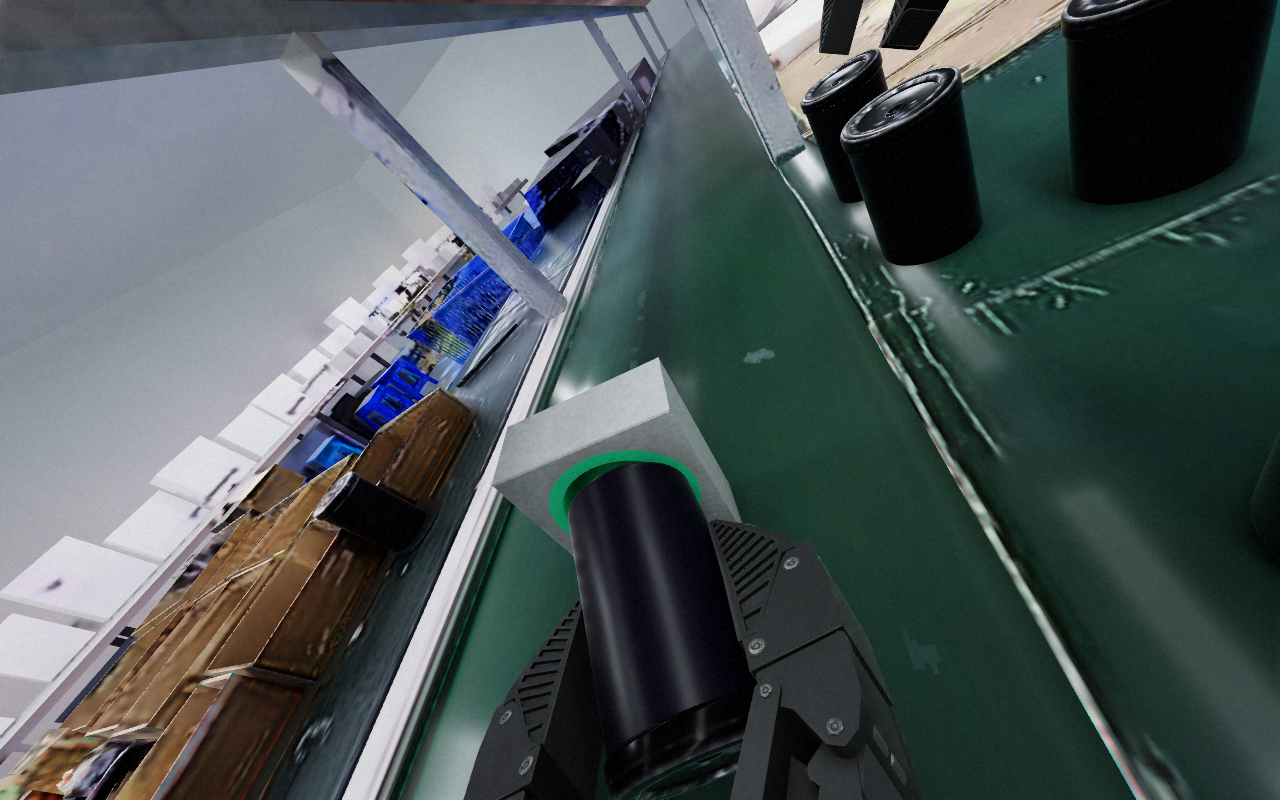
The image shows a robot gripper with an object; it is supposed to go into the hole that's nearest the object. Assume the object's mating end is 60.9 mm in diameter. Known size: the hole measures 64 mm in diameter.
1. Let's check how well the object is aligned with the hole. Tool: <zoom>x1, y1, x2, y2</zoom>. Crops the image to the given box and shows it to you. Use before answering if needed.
<zoom>390, 290, 900, 800</zoom>
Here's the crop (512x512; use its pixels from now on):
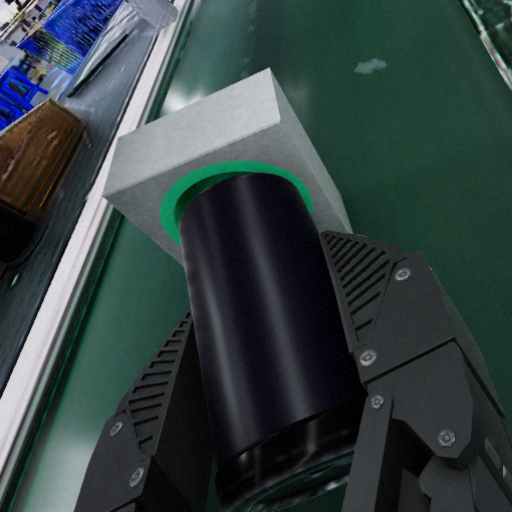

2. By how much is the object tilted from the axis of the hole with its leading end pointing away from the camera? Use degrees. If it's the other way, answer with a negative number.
-2

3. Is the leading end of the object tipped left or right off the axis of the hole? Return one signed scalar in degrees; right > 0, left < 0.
-11

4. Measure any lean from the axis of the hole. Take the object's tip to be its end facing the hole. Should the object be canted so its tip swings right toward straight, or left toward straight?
Right

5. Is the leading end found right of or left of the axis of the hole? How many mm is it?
2.2 mm right

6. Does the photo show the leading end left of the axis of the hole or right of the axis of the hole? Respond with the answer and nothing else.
Right

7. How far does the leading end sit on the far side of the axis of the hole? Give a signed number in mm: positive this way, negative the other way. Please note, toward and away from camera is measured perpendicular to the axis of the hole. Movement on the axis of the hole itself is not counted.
-8.4
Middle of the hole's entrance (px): (237, 215)
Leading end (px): (241, 216)
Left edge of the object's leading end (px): (178, 231)
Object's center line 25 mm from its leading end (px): (255, 262)
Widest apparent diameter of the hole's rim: 126 px
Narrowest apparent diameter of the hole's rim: 80 px
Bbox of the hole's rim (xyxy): [173, 171, 299, 251]
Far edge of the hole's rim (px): (239, 251)
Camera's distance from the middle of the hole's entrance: 21.3 cm
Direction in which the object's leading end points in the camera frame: [-0.27, -0.61, 0.75]
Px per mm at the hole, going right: 2.0
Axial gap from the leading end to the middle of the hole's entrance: 7.5 mm
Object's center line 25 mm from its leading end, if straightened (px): (244, 263)
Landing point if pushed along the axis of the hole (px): (240, 204)
